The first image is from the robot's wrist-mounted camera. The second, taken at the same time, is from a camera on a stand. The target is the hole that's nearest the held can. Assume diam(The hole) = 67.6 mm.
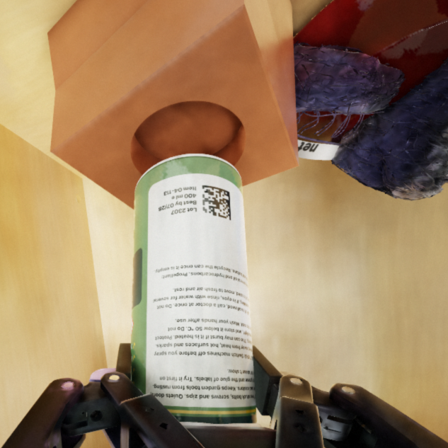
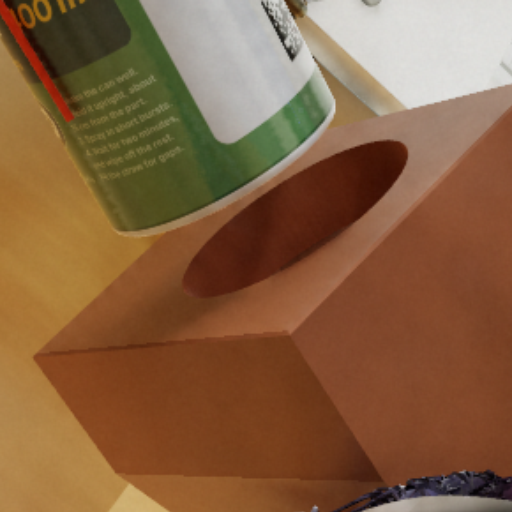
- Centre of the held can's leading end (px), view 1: (186, 192)
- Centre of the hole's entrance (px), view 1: (186, 152)
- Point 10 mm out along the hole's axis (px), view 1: (186, 167)
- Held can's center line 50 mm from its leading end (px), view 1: (187, 268)
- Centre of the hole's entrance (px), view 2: (292, 217)
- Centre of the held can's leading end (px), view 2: (224, 169)
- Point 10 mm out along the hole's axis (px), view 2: (272, 186)
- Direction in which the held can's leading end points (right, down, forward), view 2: [0.50, 0.77, 0.39]
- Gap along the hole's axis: 20.9 mm
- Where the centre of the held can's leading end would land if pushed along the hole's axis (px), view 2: (266, 235)
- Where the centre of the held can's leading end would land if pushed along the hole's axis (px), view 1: (186, 162)
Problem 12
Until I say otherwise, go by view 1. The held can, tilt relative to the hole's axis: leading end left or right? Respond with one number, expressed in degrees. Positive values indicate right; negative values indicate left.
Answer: -1
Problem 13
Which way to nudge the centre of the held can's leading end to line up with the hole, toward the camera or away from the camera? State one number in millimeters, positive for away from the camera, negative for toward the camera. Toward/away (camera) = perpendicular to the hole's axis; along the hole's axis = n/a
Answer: -8.1
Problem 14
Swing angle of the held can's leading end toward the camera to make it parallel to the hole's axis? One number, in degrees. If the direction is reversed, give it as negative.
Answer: 3
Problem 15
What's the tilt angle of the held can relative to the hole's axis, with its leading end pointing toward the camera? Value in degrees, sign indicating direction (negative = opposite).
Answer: -3
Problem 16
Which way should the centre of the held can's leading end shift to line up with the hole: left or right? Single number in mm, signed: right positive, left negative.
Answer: -0.6
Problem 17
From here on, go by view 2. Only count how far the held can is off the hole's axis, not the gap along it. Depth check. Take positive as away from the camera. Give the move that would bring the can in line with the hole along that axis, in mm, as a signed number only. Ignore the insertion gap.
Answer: +1.2
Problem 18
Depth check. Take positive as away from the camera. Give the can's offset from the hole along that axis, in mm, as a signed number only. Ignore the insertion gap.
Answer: -1.2
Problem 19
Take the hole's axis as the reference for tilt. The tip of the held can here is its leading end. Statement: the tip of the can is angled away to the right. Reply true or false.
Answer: false
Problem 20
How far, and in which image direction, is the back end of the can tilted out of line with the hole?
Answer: 3° to the right
